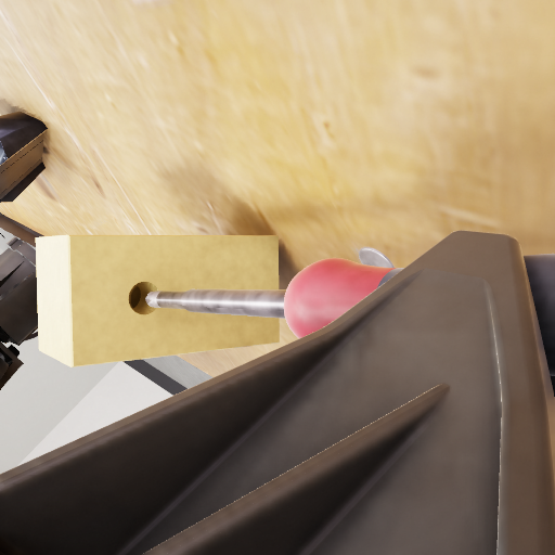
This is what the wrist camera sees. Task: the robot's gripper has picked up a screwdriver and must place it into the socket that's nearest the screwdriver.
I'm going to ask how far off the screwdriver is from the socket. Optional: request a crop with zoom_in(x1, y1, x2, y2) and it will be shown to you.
zoom_in(90, 230, 200, 340)
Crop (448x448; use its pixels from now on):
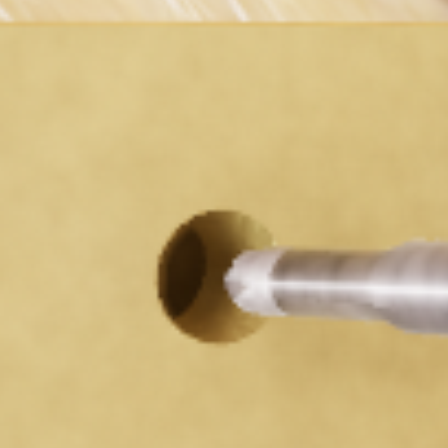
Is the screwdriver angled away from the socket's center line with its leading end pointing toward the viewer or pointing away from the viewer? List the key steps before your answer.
If it were straight, the screwdriver would be seen about 23° from end-on
It's seen about 26° from end-on
Its back end leans 26 - 23 = 3° away from the viewer, so its leading end points toward the viewer
Answer: toward
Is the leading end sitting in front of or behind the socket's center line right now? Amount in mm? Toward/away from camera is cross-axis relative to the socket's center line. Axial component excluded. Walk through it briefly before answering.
Leading end at (232, 279), socket at (221, 277)
Gap along the axis ≈ 8.8 mm
Pushed straight in, it lands at (188, 272)
Its miss has a component of 33.2 px toward the viewer
Scale that way ≈ 12.0 px/mm
Offset = 33.2 / 12.0 = 2.8 mm
Answer: 2.8 mm in front
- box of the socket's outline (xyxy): [156, 209, 284, 344]
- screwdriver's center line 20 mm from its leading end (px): (360, 284)
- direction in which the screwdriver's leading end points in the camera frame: [-0.61, 0.01, 0.79]
